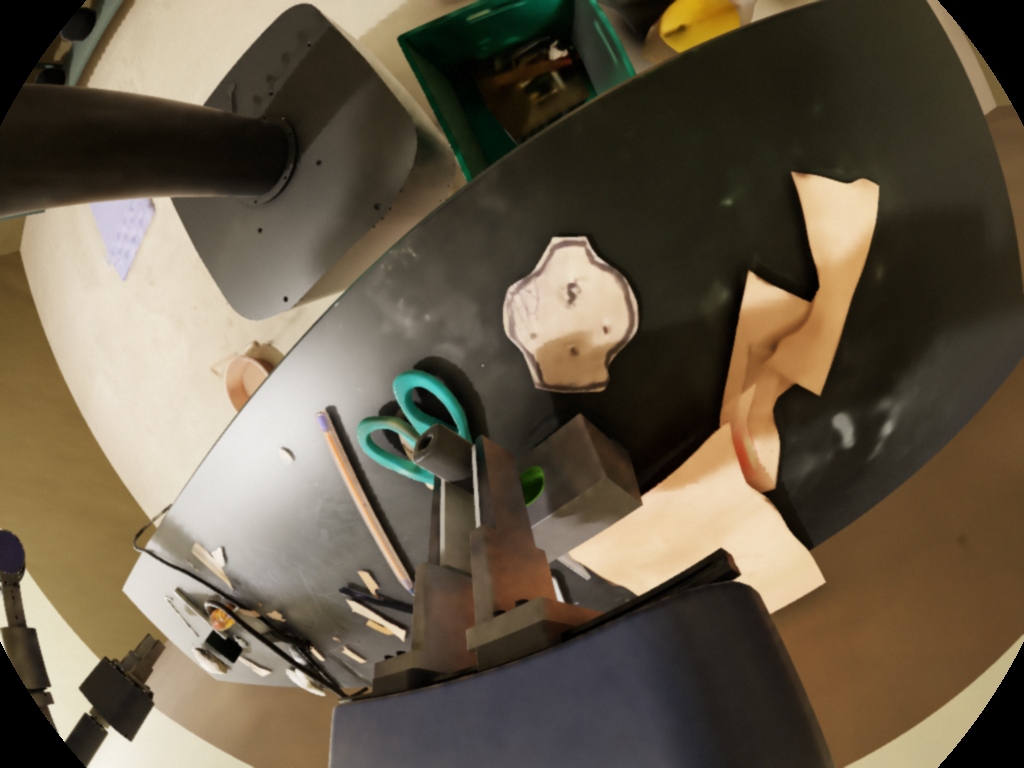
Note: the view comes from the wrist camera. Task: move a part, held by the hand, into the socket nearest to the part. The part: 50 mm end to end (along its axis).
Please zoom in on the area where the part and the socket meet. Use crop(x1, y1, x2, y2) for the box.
crop(400, 420, 570, 590)
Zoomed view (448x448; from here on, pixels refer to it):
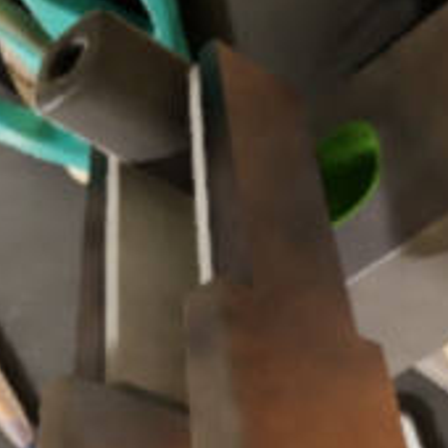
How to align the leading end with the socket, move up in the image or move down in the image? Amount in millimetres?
up, 5.3 mm
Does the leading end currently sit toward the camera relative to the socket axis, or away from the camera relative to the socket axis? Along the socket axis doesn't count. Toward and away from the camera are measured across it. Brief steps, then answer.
Leading end at x=281, y=182, socket at x=332, y=178
Gap along the axis ≈ 3.8 mm
Pushed straight in, it lands at x=296, y=191
Its miss has a component of 24.3 px away from the camera
Scale that way ≈ 3.47 px/mm
Offset = 24.3 / 3.47 = 7.0 mm
Final answer: away
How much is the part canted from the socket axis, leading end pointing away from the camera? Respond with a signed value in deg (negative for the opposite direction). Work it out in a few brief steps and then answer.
If it were straight, the part would be seen about 53° from end-on
It's seen about 51° from end-on
Its rear end leans 53 - 51 = 2° toward the camera, so its leading end points away from the camera
Final answer: 2
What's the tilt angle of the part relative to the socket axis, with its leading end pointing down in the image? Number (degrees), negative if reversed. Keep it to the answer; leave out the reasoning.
-1
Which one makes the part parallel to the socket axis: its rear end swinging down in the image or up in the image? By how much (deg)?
up, 1°
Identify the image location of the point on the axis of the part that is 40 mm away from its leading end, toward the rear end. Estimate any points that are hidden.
x=111, y=82
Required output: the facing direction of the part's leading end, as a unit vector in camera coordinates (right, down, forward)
[0.67, 0.54, 0.51]
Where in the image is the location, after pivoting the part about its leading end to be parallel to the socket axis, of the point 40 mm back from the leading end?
x=110, y=78
